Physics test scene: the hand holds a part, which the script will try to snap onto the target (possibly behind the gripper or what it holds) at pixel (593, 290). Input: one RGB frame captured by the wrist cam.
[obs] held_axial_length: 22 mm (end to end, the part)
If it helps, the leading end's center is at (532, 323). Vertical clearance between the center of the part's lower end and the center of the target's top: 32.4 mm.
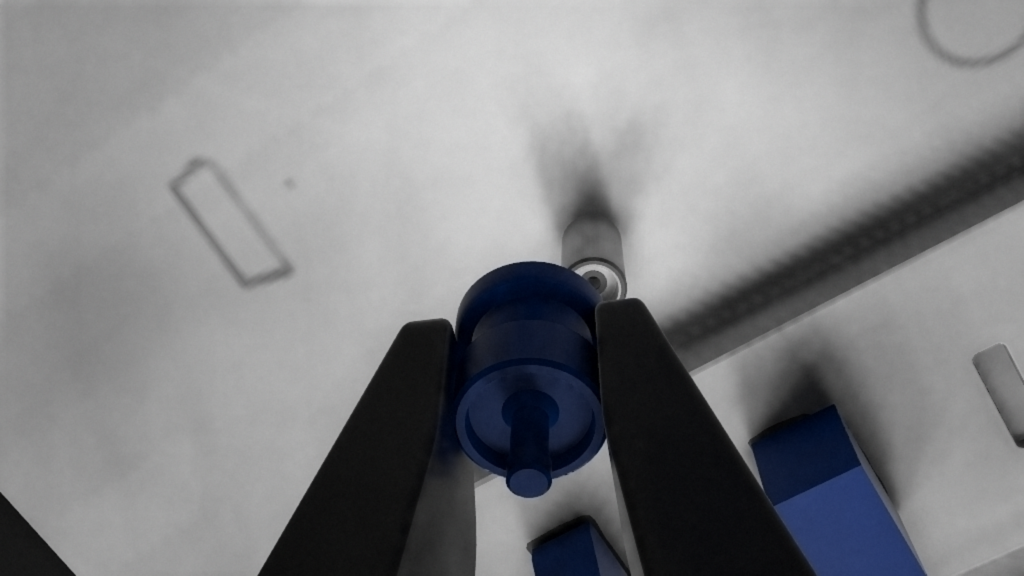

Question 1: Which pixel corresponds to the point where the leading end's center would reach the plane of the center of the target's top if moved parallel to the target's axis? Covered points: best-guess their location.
(541, 213)
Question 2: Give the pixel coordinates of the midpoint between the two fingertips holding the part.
(520, 346)
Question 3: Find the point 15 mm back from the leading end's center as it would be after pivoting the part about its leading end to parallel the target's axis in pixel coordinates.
(526, 398)
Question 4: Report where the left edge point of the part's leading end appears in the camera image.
(456, 323)
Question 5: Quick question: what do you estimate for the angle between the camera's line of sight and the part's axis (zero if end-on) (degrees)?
34
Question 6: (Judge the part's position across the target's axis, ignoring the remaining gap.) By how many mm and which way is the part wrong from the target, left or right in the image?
7 mm left
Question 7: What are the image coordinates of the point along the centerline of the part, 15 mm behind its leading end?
(530, 424)
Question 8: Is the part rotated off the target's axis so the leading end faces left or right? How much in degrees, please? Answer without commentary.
1° left
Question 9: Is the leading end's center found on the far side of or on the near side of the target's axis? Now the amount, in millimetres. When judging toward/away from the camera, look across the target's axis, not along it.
10 mm to the near side
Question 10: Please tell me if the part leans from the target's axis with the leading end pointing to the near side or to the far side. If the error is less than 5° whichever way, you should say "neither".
Near side
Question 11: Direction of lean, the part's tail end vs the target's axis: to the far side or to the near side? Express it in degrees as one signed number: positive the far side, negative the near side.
+10
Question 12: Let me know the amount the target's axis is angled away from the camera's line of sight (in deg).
23
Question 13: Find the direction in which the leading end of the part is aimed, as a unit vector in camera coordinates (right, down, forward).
[0.03, -0.54, 0.84]
